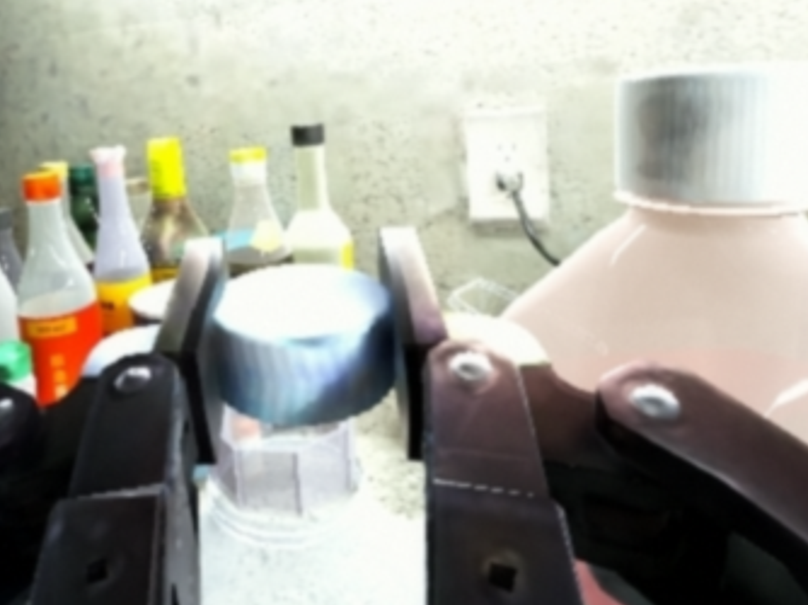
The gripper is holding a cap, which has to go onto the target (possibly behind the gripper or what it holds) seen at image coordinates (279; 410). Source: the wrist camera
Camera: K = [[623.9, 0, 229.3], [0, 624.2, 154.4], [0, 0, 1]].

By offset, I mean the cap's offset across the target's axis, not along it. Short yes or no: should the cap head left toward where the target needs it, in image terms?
Yes
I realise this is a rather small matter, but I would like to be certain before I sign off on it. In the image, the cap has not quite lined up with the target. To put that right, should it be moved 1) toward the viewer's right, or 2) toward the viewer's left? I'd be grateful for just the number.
2
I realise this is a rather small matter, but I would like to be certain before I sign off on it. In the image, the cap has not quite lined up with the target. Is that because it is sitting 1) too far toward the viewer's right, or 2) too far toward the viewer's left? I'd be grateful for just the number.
1
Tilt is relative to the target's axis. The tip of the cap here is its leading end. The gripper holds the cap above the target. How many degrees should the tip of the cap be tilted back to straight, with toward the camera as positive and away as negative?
+5°
